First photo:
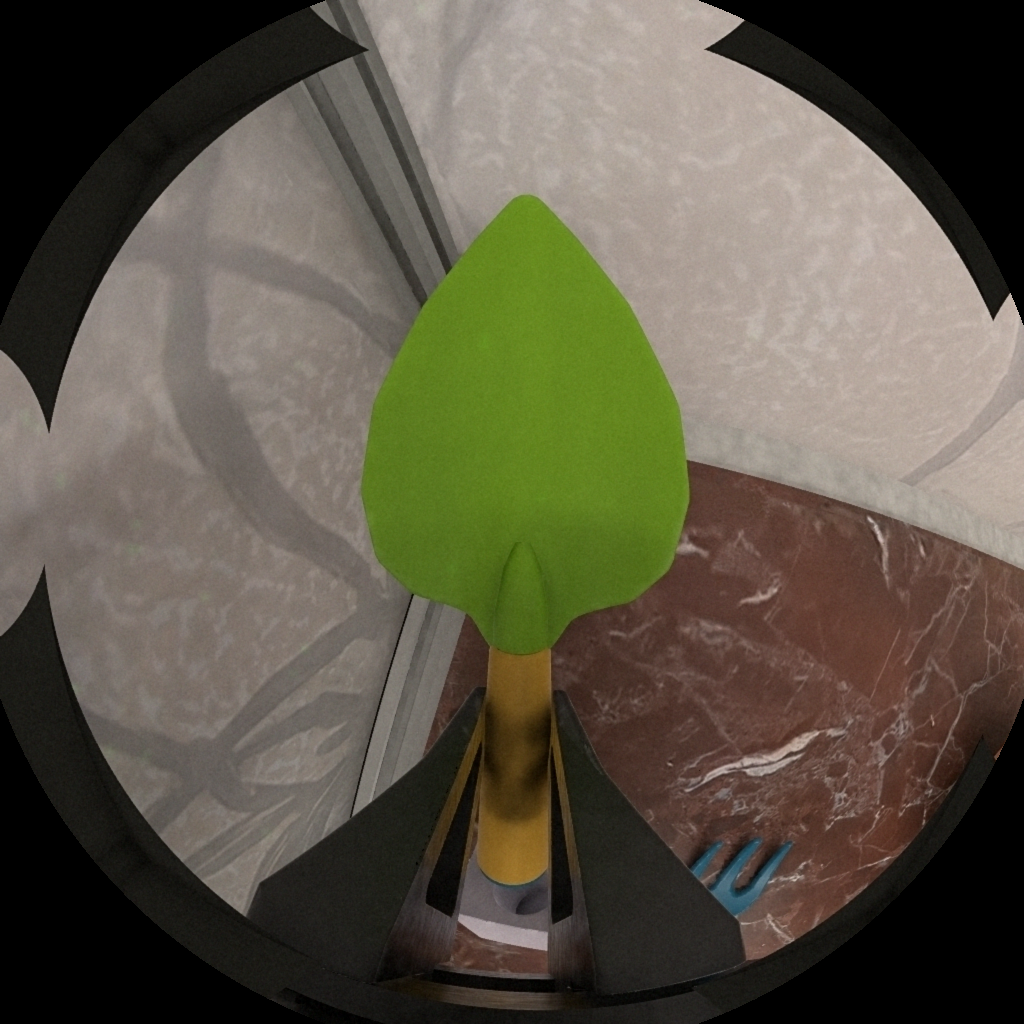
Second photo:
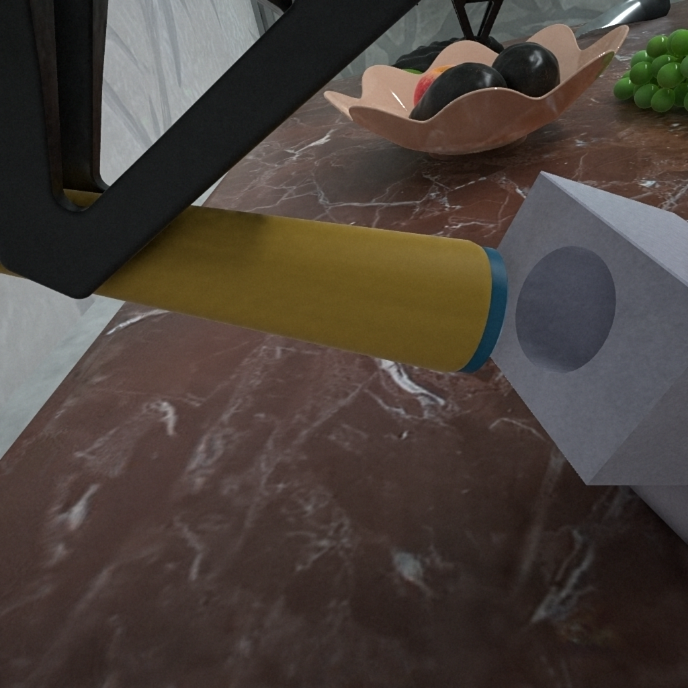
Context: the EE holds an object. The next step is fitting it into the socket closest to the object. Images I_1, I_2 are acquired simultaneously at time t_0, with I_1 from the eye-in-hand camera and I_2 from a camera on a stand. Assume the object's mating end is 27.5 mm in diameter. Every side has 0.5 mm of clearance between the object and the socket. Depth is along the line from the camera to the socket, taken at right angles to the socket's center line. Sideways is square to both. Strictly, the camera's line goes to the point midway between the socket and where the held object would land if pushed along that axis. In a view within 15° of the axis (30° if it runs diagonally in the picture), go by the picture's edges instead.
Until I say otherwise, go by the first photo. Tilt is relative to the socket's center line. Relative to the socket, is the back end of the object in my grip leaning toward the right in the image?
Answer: Yes

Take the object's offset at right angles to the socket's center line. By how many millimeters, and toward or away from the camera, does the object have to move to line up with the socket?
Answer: 3 mm toward the camera.

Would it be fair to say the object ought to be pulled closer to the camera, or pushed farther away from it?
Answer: pulled

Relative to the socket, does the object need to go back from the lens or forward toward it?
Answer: Forward toward the lens, 3 mm.
